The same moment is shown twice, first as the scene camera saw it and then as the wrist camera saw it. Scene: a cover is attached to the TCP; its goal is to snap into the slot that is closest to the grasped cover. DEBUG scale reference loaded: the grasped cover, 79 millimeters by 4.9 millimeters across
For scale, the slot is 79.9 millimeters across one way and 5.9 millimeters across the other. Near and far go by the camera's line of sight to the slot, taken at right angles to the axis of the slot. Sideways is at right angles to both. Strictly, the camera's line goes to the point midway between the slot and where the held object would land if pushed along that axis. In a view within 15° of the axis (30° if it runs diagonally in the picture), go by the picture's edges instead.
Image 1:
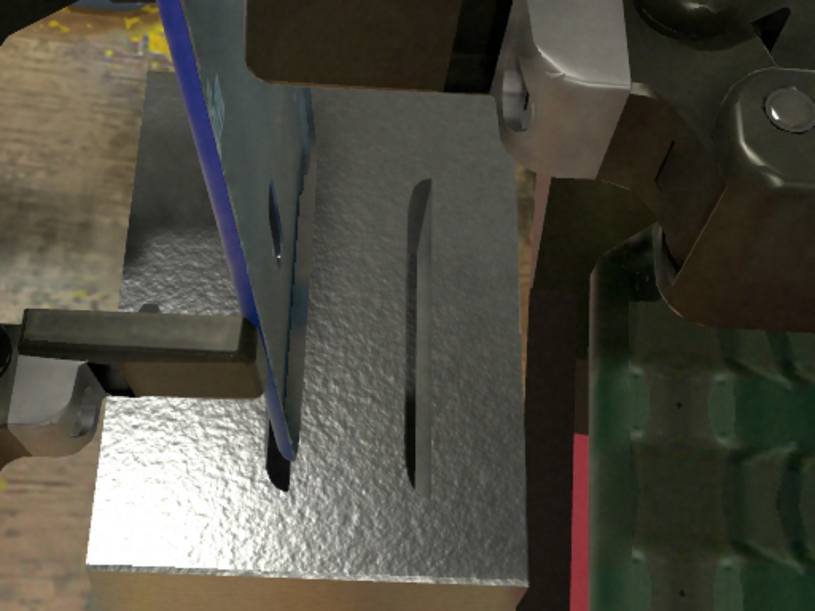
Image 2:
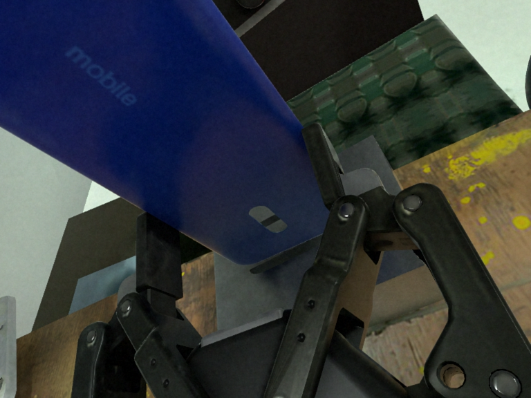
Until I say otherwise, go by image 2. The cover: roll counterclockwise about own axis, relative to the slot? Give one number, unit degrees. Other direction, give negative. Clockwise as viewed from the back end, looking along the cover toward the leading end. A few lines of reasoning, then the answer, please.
Across its leading end, its midline runs from (247, 265) to (356, 216)
Matched to the slot, that would run from (247, 266) to (356, 215)
So it's rolled about 1° clockwise
So: -1
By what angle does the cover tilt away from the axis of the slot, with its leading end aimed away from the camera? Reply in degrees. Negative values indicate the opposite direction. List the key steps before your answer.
Leading end at (299, 242)
50 mm back along its center line: (252, 202)
If it were straight, that would be at (247, 196)
The difference has a component of 7.0 px closer to the camera
At about 1.37 px/mm, that's 7.0 / 1.37 = 5.1 mm
Its back end leans asin(5.1 / 50) = 6° that way, so its leading end points farther from the camera
So: 6
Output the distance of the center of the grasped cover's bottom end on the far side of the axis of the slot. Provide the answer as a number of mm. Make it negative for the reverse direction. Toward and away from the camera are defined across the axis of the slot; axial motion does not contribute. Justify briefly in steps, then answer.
Image 2: leading end at (299, 242), slot at (307, 246)
Image 1: leading end at (298, 302), slot at (285, 321)
Let g be the gap along the axis, d the offset away from image 2's camera, and s the offset downward in image 2
s ≈ 1.6 mm
In image 2 it looks 5.0 mm out along the axis: 0.63 g + 0.78 d = 5.0
In image 1 it looks 2.9 mm across the axis (right is positive): 0.89 d - 0.45 s = 2.9
Solving: g = 2.9 mm, d = 4.1 mm
So: 4.1
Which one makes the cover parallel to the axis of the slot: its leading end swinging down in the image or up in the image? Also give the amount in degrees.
1° down
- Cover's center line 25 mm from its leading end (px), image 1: (289, 250)
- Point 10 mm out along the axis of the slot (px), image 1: (285, 300)
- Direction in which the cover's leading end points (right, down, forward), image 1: [0.00, 0.42, 0.91]
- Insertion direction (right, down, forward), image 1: [-0.09, 0.46, 0.88]
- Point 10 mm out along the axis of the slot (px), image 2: (299, 238)
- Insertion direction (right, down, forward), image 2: [0.55, 0.51, 0.66]
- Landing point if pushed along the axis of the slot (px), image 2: (301, 244)
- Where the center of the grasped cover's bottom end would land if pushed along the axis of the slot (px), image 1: (298, 308)
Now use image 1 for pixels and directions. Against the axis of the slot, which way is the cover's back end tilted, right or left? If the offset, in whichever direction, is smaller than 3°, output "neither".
Left
